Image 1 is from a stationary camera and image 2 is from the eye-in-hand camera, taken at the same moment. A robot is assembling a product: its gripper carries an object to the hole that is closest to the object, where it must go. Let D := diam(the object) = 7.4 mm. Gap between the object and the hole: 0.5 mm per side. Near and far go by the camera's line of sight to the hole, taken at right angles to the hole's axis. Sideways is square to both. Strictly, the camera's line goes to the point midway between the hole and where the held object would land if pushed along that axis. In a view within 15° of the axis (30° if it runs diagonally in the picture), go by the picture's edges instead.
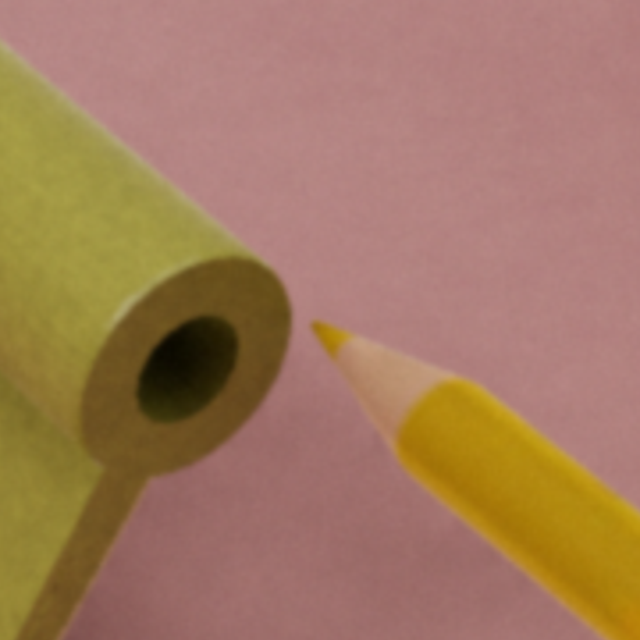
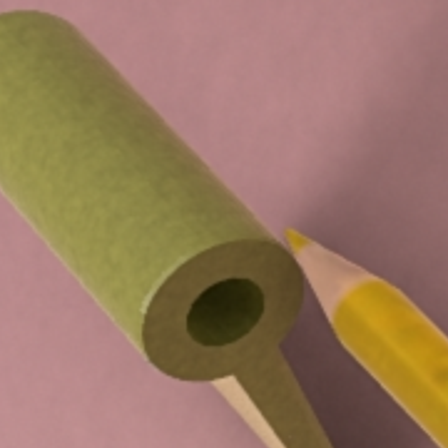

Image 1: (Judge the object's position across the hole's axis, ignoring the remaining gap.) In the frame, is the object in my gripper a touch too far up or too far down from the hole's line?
up
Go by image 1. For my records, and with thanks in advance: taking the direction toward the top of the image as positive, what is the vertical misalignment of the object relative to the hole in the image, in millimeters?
+7.9 mm
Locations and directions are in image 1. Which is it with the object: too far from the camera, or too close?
Too far from the camera, 6.8 mm.
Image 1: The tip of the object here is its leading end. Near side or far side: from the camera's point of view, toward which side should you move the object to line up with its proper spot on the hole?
Near side
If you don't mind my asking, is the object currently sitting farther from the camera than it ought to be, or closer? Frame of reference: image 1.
farther
